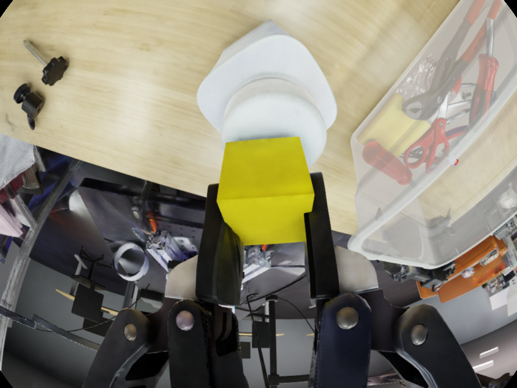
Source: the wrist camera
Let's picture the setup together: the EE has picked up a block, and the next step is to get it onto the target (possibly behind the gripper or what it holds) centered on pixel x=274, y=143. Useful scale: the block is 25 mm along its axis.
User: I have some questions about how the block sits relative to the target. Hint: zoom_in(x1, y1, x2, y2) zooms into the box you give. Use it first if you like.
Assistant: zoom_in(150, 30, 380, 260)
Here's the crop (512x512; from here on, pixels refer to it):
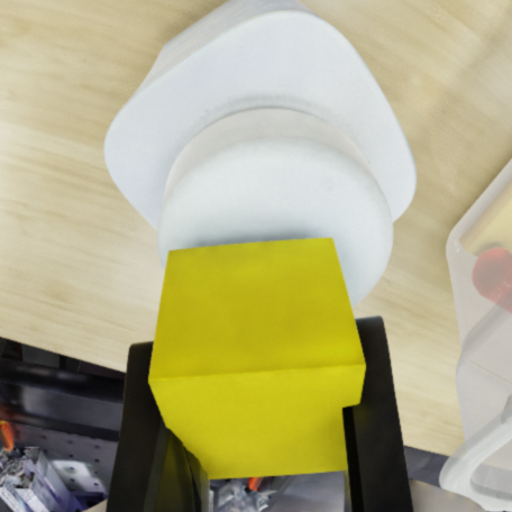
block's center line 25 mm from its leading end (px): [262, 431]
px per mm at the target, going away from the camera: 5.0
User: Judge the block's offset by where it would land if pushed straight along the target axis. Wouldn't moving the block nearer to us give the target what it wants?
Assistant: Yes
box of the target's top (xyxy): [156, 141, 393, 336]
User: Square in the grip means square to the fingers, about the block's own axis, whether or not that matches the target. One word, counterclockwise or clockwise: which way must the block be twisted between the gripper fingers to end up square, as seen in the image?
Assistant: counterclockwise
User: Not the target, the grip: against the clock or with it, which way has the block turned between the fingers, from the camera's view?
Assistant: with
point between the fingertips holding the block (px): [263, 368]
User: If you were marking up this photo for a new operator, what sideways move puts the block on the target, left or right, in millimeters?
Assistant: Right, 4.1 mm
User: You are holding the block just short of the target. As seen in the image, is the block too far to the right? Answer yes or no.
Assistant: No
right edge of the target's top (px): [395, 245]
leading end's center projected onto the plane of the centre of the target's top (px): [255, 287]
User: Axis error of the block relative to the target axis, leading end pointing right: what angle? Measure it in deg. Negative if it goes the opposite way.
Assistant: 0
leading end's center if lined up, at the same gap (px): [278, 267]
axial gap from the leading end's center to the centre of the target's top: 4.1 mm
